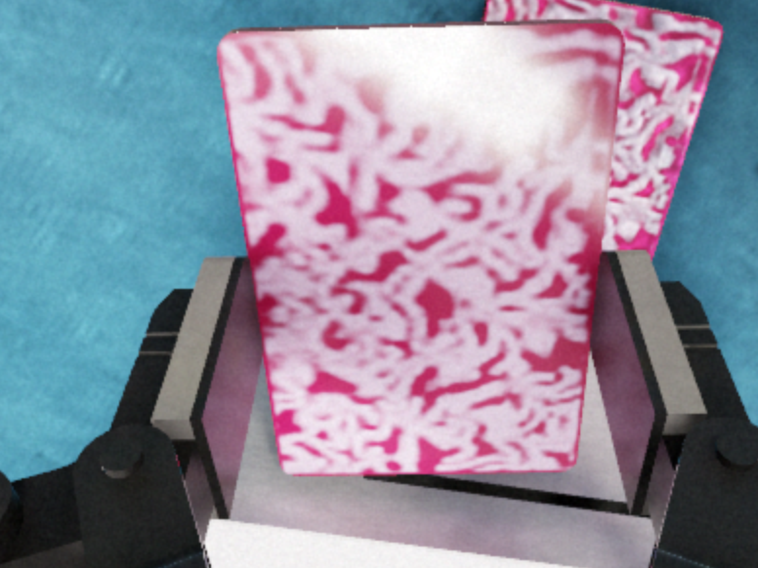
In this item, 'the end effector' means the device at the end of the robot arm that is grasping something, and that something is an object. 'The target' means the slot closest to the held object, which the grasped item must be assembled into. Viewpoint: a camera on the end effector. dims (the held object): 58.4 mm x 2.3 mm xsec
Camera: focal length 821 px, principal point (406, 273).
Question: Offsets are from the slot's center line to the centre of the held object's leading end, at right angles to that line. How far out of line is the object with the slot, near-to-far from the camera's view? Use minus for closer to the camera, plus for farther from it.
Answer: -12.5 mm
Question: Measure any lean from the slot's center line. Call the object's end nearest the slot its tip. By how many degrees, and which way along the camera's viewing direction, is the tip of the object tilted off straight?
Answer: 11° away from the camera
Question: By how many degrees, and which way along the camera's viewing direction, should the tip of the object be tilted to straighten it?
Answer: 11° toward the camera
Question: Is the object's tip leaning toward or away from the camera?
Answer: It's leaning away from the camera.
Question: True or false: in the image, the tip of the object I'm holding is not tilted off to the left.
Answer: True
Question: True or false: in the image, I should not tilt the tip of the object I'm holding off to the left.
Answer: False
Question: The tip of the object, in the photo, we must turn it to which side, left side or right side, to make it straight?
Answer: left
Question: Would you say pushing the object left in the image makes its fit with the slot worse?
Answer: Yes
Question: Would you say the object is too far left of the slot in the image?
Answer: Yes
